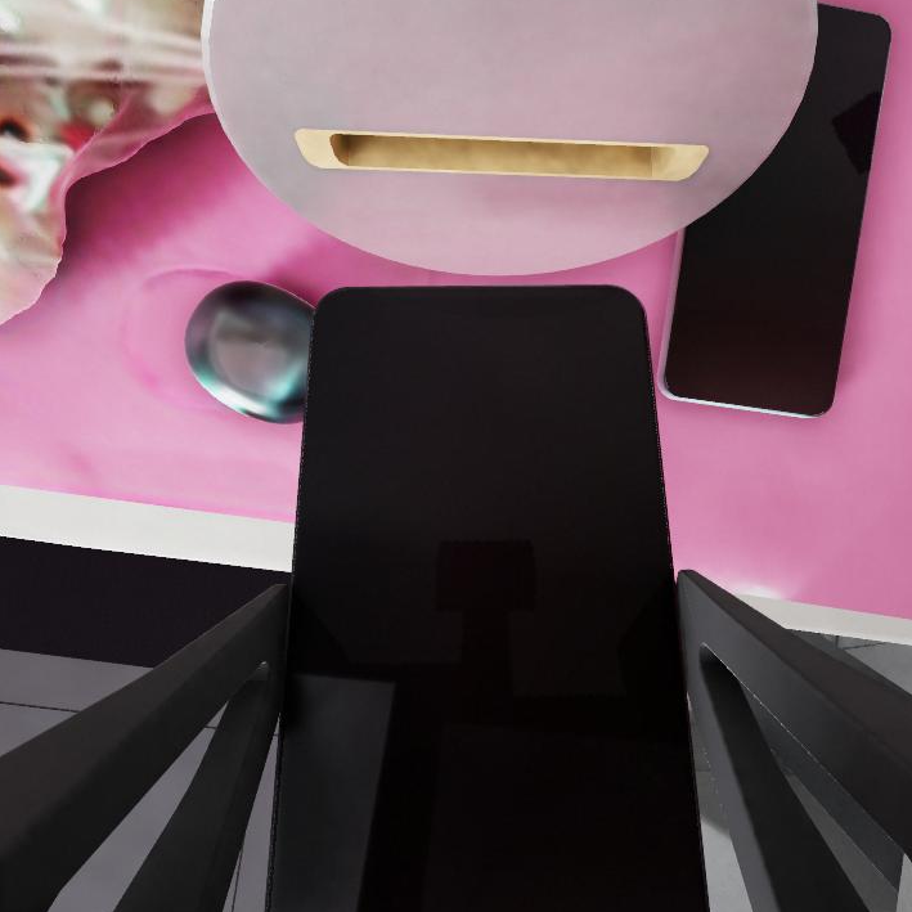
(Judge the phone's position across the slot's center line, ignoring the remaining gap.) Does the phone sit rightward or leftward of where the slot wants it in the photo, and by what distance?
Leftward, 6.3 mm
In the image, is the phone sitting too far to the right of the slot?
No
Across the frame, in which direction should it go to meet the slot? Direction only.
right
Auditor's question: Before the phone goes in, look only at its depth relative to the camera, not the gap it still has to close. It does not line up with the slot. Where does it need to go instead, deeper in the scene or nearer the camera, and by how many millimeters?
Nearer the camera, 7.1 mm
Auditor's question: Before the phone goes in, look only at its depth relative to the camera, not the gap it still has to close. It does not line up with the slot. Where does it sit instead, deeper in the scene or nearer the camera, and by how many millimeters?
Deeper in the scene, 7.1 mm
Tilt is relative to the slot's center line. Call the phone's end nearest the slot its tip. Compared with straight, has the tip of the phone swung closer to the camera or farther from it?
farther
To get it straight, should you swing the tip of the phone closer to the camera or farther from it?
closer
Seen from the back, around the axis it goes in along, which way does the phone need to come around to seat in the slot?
Clockwise
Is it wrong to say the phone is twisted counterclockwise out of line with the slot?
No
